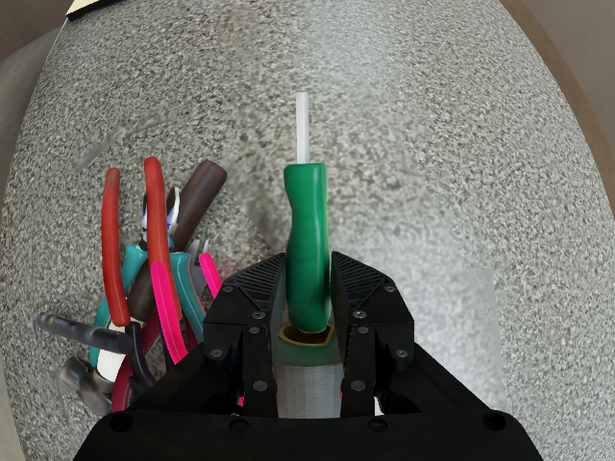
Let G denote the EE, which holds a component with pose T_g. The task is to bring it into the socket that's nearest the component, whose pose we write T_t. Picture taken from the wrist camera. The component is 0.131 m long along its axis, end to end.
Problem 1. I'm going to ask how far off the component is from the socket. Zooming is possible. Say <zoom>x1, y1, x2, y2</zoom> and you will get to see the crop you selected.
<zoom>220, 140, 430, 350</zoom>
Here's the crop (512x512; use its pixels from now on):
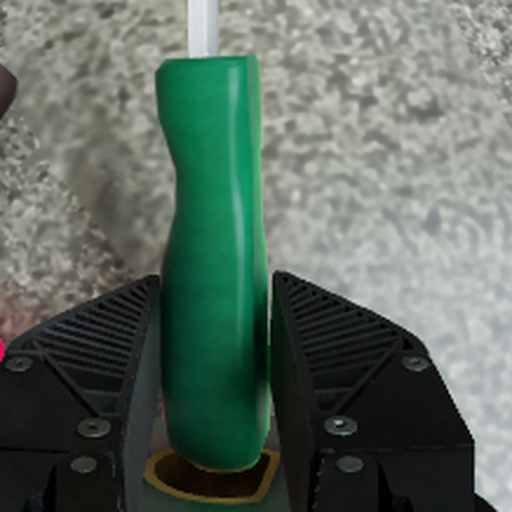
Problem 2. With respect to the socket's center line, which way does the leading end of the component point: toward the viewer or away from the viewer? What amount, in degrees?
away, 5°
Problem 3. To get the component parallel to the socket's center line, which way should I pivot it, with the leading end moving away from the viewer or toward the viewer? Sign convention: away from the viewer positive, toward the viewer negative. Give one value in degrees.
-5
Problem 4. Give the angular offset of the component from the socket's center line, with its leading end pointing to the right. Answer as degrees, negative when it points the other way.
1
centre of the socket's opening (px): (216, 470)
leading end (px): (223, 461)
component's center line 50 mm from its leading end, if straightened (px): (220, 258)
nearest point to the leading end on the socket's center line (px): (216, 468)
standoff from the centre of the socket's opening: 0 mm
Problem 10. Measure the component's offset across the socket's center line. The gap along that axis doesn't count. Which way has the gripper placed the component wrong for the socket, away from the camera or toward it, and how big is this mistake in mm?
Away from the camera, 4 mm.
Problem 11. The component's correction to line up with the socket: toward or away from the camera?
Toward
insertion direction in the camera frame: [0.01, 0.99, 0.15]
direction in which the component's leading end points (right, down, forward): [0.03, 0.97, 0.24]
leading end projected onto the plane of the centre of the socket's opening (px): (223, 462)
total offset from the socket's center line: 4 mm
